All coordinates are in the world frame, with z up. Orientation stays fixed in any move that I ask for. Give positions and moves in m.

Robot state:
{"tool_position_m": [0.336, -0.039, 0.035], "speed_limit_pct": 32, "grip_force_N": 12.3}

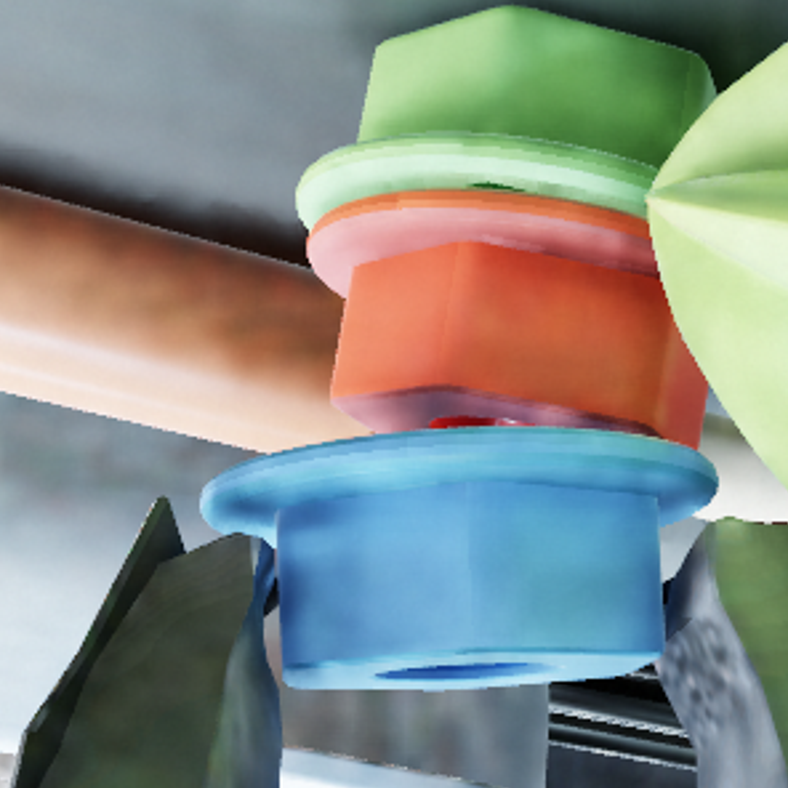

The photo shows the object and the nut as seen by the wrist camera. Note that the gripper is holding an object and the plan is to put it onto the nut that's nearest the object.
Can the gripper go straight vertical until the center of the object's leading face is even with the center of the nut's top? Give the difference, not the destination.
[0.000, 0.000, -0.005]

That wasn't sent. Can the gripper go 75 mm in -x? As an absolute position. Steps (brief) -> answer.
Now at [0.336, -0.039, 0.035]
Move by [-0.075, 0.000, 0.000]
x: 0.336 - 0.075 = 0.261
y: -0.039 + 0.000 = -0.039
z: 0.035 + 0.000 = 0.035
So: [0.261, -0.039, 0.035]
